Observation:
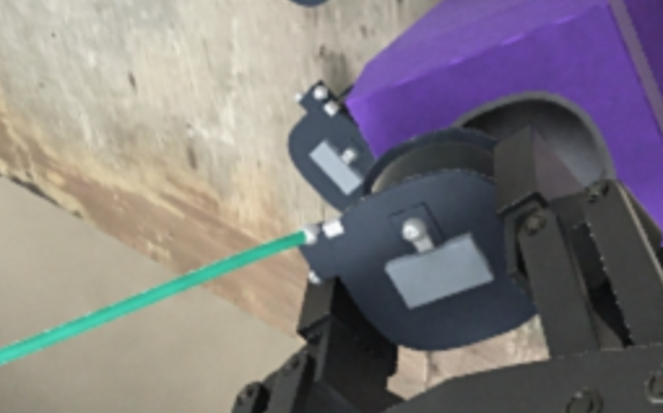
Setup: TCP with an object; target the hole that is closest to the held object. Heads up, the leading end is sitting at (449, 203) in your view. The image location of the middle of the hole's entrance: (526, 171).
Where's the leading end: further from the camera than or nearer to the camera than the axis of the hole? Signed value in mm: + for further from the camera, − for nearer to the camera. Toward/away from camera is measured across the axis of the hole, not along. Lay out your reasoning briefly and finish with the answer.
Leading end at (449, 203), hole at (526, 171)
Gap along the axis ≈ 22.1 mm
Pushed straight in, it lands at (465, 148)
Its miss has a component of 9.1 px nearer to the camera
Scale that way ≈ 4.1 px/mm
Offset = 9.1 / 4.1 = 2.2 mm
Final answer: -2.2
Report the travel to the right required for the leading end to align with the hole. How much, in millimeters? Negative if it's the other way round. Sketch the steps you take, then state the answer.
Leading end at (449, 203), hole at (526, 171)
Gap along the axis ≈ 22.1 mm
Pushed straight in, it lands at (465, 148)
Its miss has a component of 64.3 px to the left
Scale that way ≈ 4.75 px/mm
Offset = 64.3 / 4.75 = 13.5 mm
Final answer: +13.5
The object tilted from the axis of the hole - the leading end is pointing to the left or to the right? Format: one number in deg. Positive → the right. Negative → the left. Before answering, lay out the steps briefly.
Leading end at (449, 203)
50 mm back along its center line: (423, 380)
If it were straight, that would be at (397, 381)
The difference has a component of 25.6 px to the right
At about 6.81 px/mm, that's 25.6 / 6.81 = 3.8 mm
Its back end leans asin(3.8 / 50) = 4° that way, so its leading end points to the left
Final answer: -4
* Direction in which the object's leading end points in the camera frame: [0.12, -0.49, 0.86]
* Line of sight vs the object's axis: 32 degrees
